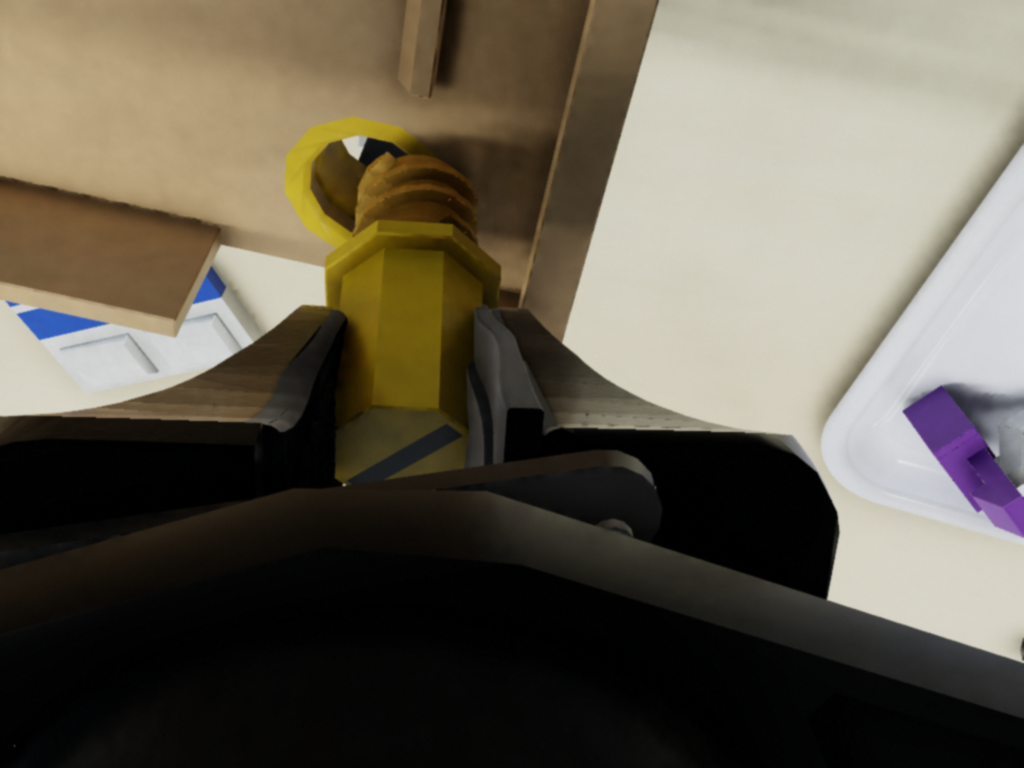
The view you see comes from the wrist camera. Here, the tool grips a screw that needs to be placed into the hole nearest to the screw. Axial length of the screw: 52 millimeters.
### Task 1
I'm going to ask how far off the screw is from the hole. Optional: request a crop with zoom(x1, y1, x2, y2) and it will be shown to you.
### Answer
zoom(160, 0, 790, 630)
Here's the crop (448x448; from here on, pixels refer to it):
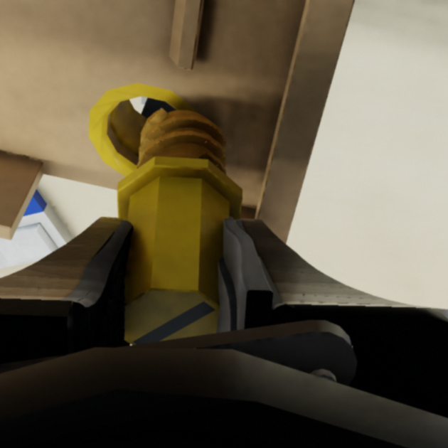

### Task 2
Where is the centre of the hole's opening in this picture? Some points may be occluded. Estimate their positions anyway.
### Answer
(148, 136)

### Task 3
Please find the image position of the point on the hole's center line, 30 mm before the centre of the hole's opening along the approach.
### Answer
(115, 227)

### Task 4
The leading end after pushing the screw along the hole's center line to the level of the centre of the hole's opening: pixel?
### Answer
(186, 125)

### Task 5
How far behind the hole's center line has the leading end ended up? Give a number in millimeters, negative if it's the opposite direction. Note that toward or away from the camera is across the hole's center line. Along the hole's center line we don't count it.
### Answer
-6.6

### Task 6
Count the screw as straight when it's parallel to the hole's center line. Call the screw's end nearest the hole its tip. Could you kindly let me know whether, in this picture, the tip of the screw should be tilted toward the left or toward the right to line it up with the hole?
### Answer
The tip should be tilted toward the right.

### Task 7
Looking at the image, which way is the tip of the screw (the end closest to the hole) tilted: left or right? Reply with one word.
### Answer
left
